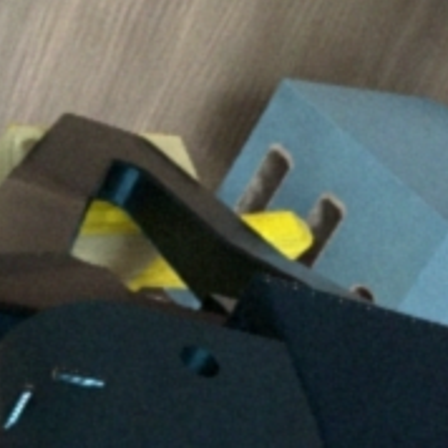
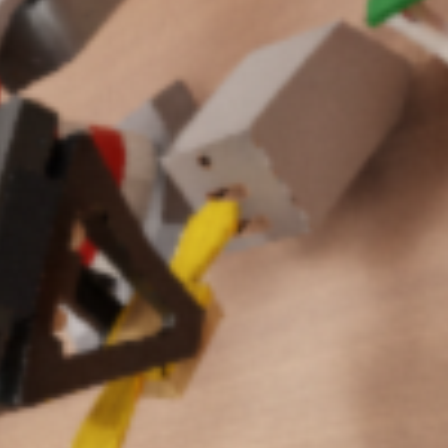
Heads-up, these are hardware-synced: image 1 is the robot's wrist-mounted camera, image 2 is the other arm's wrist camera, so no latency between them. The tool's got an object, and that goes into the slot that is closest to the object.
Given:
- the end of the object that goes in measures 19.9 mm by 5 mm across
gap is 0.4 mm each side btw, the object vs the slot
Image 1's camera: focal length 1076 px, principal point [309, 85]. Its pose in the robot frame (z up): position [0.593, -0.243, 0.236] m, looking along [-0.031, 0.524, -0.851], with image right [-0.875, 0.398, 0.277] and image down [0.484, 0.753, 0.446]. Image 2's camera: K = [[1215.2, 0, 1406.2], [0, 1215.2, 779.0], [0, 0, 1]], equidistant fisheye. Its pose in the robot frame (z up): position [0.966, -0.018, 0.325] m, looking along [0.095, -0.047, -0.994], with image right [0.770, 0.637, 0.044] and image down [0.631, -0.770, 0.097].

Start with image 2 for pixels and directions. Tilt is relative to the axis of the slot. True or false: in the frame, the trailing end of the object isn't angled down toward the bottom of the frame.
False
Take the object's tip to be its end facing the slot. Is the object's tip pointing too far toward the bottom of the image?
No
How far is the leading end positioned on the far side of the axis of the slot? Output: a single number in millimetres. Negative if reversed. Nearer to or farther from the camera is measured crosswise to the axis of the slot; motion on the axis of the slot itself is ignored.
-0.4
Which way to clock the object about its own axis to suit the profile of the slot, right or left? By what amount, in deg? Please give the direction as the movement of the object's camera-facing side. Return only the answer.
Left, 18.8°
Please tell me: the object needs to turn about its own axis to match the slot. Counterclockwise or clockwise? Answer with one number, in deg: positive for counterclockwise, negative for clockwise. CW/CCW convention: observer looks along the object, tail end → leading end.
18.8
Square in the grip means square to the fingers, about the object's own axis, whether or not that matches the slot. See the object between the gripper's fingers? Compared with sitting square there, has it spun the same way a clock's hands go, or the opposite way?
It has spun the same way as a clock's hands, by 18.2°.
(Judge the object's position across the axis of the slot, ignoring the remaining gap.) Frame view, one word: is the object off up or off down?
down
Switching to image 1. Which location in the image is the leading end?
[289, 249]
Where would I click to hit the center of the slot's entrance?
[305, 249]
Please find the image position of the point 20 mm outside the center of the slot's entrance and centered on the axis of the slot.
[235, 254]
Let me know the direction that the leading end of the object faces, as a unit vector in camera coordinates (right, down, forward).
[0.65, 0.09, 0.76]
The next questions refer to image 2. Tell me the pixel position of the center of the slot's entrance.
[226, 195]
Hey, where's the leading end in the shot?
[226, 204]
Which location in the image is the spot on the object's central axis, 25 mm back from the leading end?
[188, 267]
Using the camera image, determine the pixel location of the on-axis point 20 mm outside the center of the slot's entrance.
[193, 242]
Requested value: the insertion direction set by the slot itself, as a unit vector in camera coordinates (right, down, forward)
[0.05, -0.91, 0.40]
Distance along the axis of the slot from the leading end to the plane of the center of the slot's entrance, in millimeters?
2.8 mm
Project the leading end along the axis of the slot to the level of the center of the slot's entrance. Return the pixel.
[230, 197]
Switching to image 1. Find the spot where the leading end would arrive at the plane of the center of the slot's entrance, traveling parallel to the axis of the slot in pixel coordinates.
[298, 248]
